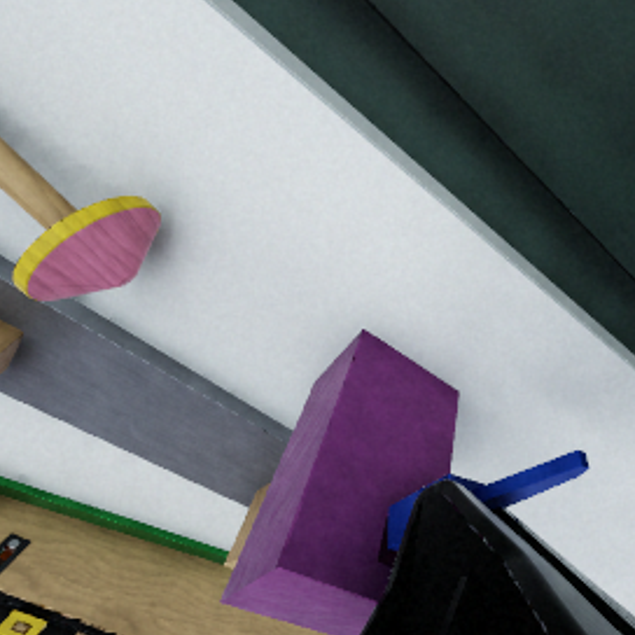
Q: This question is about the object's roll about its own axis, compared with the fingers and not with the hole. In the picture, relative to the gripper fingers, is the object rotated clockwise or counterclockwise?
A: It's rotated counterclockwise.
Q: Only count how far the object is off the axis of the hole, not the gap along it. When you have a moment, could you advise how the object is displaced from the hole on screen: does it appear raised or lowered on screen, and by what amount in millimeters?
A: Raised, 3.6 mm
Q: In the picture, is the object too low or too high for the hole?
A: It's too high in the picture.
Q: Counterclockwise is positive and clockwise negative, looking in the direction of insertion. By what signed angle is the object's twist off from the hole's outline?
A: +12°
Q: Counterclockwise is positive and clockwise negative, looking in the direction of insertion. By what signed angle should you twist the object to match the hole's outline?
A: -12°
